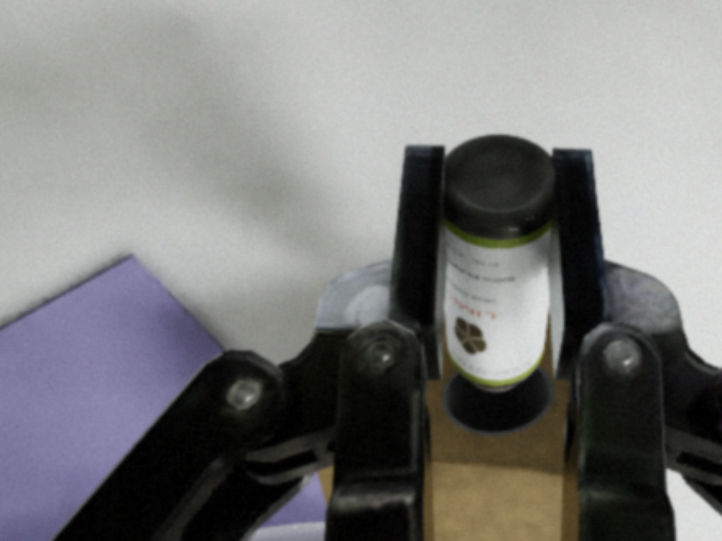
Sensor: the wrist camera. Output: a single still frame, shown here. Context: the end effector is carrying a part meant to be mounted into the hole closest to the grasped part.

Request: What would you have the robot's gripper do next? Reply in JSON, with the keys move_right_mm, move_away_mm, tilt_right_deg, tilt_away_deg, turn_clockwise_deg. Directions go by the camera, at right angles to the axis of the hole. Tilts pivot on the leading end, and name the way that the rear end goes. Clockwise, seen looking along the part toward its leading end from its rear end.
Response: {"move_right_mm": -0.1, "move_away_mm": -0.6, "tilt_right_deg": -4, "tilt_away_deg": 20, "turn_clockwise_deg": 0}
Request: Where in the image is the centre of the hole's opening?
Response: (497, 393)
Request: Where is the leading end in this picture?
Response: (495, 363)
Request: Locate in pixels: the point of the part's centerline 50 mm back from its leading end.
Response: (497, 241)
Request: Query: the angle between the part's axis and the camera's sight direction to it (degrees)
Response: 29.2°
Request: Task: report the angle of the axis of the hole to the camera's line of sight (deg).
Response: 46.9°
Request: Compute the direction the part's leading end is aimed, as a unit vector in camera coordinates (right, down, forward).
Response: [-0.02, 0.65, 0.76]
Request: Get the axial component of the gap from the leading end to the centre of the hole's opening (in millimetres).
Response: 9.5 mm
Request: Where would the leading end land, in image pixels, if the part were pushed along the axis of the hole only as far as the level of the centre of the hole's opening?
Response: (498, 391)
